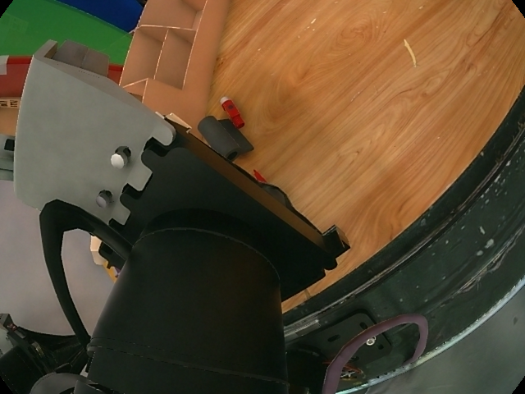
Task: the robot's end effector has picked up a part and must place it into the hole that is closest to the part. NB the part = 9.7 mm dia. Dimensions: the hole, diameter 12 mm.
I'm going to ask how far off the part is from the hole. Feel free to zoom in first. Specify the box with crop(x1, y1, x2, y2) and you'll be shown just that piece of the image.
crop(200, 100, 300, 200)
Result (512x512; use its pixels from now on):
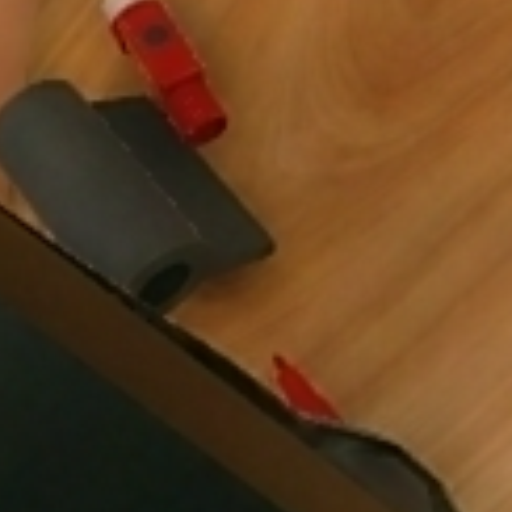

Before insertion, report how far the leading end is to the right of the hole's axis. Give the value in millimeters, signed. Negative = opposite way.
7.7

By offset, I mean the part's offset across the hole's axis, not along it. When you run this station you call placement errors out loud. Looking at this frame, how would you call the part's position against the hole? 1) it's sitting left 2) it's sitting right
2

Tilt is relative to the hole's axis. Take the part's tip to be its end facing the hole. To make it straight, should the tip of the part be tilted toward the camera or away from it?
The tip should be tilted 15.1° toward the camera.

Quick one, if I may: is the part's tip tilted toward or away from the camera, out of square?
Away
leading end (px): [275, 354]
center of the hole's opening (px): [164, 285]
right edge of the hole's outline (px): [189, 265]
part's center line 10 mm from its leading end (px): [300, 394]
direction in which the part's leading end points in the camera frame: [-0.46, -0.76, 0.46]
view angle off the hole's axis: 64.2°
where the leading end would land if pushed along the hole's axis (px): [199, 262]
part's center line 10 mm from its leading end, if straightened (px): [309, 396]
